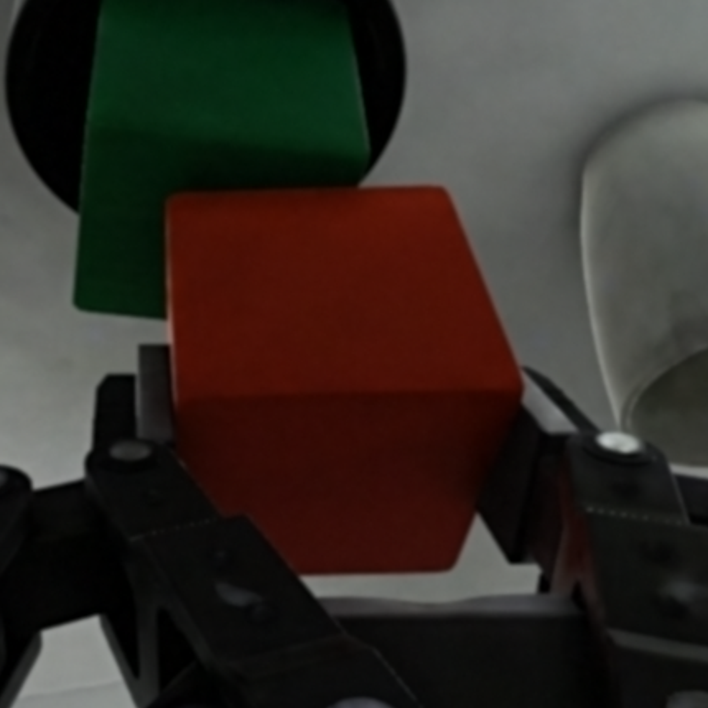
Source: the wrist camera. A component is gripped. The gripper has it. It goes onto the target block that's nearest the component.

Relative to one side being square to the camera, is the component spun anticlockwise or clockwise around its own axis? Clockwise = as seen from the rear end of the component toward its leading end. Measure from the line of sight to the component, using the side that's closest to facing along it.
Clockwise

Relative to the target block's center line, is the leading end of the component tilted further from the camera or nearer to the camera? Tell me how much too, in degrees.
6° further

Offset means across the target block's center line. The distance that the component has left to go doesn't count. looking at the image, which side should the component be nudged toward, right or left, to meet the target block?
left

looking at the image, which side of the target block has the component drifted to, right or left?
right

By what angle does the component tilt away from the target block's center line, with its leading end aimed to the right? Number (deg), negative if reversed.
-4

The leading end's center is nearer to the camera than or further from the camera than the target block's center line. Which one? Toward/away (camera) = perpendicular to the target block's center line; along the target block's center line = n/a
Further

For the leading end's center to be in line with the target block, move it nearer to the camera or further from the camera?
Nearer

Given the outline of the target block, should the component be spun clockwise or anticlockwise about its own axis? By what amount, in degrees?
9° clockwise

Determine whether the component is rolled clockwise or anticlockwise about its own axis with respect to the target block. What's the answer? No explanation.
Anticlockwise
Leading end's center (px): (293, 291)
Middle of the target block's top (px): (206, 243)
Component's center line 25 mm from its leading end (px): (310, 384)
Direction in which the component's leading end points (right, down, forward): [0.00, -0.74, 0.67]
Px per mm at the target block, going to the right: 5.2
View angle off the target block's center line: 44°
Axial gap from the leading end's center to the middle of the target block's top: 4.3 mm
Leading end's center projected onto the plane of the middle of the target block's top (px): (292, 275)
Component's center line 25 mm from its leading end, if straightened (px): (301, 394)
